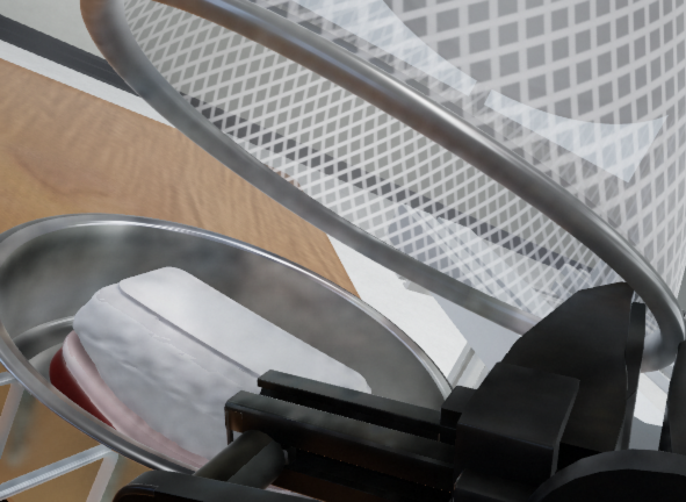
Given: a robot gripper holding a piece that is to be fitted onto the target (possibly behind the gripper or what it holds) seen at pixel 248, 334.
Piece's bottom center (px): (378, 224)
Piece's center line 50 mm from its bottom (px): (508, 8)
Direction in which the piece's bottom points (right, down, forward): [-0.49, 0.85, -0.20]
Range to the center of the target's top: 13.6 cm
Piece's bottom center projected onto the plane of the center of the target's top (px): (303, 370)
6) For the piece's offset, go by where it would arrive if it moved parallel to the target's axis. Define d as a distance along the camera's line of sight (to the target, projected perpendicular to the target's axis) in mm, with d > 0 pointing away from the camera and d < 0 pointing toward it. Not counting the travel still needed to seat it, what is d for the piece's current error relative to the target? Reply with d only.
-4.5
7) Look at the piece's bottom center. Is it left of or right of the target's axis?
Right
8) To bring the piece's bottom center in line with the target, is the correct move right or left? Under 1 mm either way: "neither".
Left
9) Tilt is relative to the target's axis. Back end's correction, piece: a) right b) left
b
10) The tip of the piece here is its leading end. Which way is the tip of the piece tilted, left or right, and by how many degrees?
Left, 5 degrees
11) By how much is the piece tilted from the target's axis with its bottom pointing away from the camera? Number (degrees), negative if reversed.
-23
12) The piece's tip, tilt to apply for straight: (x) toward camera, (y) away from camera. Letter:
y
